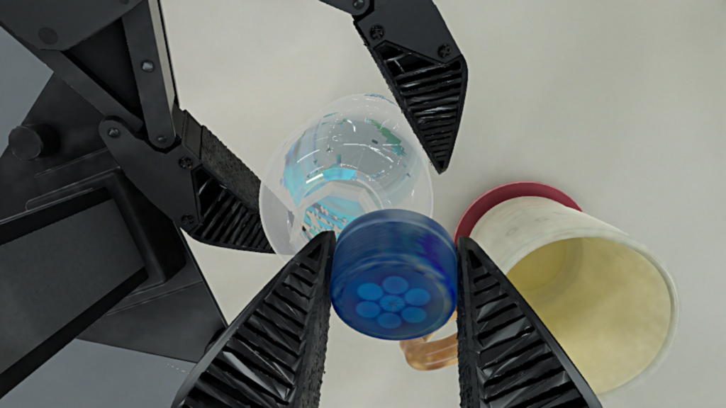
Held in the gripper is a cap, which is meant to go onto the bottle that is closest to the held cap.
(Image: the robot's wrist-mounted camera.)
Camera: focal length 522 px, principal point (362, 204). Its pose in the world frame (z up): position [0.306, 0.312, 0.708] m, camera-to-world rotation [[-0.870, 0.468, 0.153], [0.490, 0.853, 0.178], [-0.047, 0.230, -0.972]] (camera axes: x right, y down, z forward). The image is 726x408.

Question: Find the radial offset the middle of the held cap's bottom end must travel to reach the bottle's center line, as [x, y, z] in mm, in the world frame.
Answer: [12.9, -10.3, 0.0]
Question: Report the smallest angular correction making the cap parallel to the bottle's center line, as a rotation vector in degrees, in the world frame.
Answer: [20, -15, 0]
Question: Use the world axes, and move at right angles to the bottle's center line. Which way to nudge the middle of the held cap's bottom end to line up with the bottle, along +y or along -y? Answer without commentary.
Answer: -y
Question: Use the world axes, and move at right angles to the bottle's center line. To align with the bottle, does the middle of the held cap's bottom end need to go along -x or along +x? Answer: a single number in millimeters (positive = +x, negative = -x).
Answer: 13
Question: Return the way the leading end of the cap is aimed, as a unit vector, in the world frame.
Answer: [-0.25, -0.34, -0.91]
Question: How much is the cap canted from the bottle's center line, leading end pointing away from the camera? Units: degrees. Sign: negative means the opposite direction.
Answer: -25
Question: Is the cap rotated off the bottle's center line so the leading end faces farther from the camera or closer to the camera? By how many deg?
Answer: closer, 25 deg
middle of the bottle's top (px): (335, 235)
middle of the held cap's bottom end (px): (395, 254)
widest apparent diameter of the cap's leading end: 121 px
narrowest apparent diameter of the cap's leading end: 87 px
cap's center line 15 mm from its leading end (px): (392, 298)
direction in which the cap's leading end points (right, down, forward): [0.09, -0.62, 0.78]
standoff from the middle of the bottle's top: 8 mm
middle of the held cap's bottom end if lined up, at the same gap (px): (332, 243)
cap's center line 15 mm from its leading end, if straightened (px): (396, 275)
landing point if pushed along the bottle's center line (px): (394, 245)
